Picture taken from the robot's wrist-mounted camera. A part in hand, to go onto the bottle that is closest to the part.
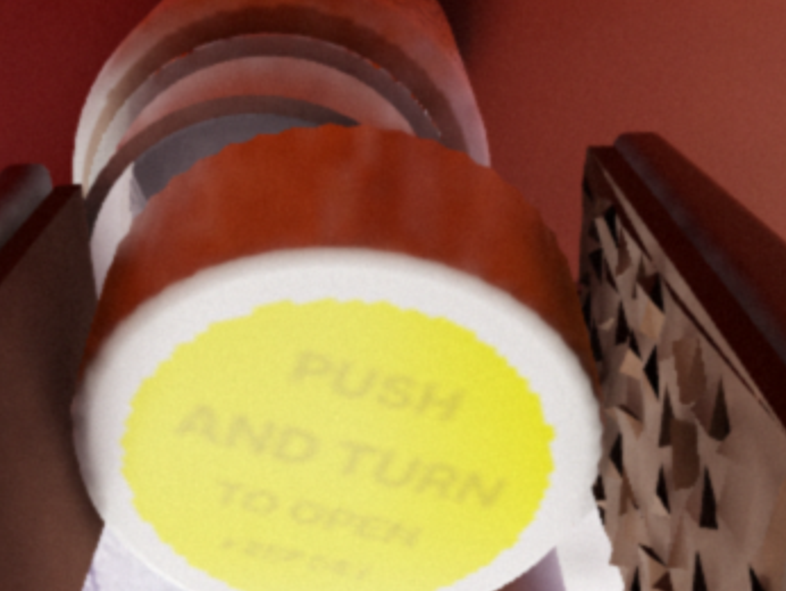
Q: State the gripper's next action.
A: Tilt the part's rear end 11° toward the viewer, pivoting on its leading end. Move the part 6.9 mm to the left and 2.1 mm toward the viewer. Then push it straight on.
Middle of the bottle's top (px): (258, 282)
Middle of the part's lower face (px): (339, 336)
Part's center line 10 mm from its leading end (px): (338, 423)
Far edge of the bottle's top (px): (243, 446)
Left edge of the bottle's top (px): (68, 261)
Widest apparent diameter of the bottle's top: 383 px
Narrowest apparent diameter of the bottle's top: 345 px
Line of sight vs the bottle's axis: 25°
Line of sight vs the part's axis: 38°
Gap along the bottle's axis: 3.8 mm
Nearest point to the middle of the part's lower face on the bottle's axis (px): (254, 302)
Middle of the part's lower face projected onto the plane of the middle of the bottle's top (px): (340, 315)
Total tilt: 11°
